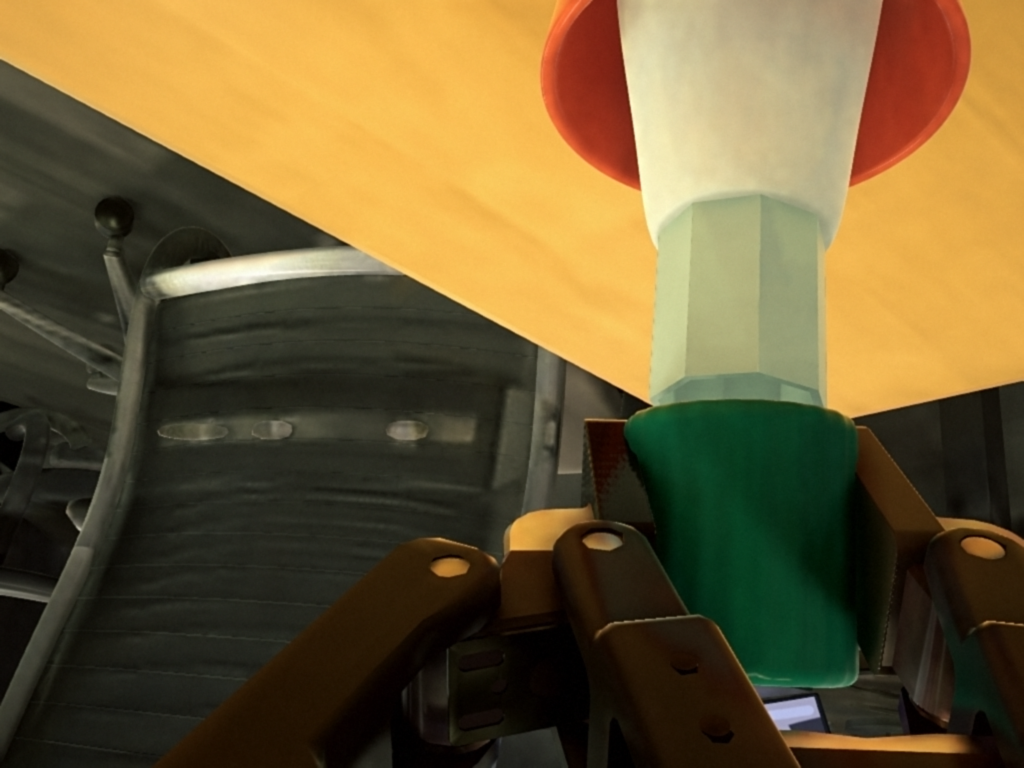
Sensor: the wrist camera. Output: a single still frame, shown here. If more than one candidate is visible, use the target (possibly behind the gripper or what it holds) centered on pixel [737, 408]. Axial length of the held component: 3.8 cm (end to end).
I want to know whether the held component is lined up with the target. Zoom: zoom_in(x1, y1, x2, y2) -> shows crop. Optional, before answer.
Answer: zoom_in(424, 160, 1024, 760)
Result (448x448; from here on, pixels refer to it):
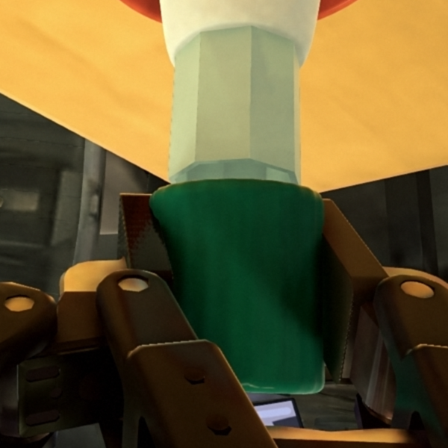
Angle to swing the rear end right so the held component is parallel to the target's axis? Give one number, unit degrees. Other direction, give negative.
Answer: -1
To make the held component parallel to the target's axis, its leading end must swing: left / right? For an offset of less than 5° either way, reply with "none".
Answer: none
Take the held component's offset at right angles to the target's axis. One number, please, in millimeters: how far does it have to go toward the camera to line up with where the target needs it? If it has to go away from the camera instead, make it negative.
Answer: -10.6 mm
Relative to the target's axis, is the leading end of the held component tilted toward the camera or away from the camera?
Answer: toward
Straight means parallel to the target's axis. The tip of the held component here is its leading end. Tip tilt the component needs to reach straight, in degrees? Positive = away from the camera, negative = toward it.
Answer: +11°
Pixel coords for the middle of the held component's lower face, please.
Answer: [234, 194]
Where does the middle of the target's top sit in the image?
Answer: [234, 185]
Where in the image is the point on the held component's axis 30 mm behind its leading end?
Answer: [234, 344]
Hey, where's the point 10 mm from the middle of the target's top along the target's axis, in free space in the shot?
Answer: [233, 228]
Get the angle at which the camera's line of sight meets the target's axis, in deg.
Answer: 67°
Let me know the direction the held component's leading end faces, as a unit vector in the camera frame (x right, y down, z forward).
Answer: [0.05, -0.97, 0.22]
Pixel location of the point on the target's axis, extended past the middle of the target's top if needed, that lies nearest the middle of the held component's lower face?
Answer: [233, 212]
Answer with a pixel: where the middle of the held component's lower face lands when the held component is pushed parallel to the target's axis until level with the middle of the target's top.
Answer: [234, 166]
